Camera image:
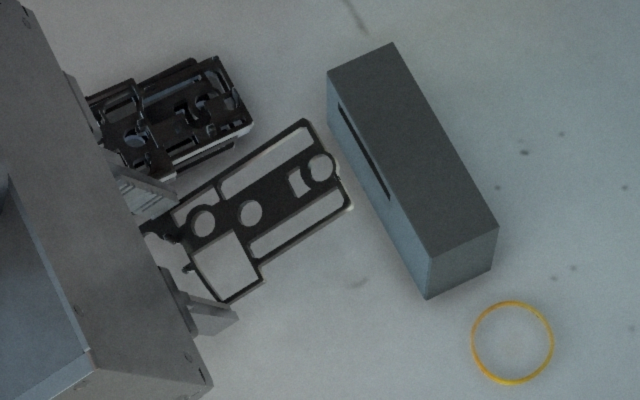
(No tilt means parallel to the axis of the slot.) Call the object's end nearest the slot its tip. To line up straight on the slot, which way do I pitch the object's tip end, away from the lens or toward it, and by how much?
Away from the lens, 22°
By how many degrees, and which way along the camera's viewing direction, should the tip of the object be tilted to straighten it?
22° away from the camera
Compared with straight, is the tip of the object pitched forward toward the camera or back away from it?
The tip is pitched forward toward the camera.
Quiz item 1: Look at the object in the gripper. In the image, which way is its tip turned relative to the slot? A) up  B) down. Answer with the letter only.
A
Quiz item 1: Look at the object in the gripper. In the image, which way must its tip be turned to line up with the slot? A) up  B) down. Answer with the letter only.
B
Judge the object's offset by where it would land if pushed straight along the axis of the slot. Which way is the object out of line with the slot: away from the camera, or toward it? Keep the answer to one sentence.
It is out of line toward the camera.
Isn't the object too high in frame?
Yes
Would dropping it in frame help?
Yes
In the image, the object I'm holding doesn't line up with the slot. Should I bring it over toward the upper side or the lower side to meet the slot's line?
lower
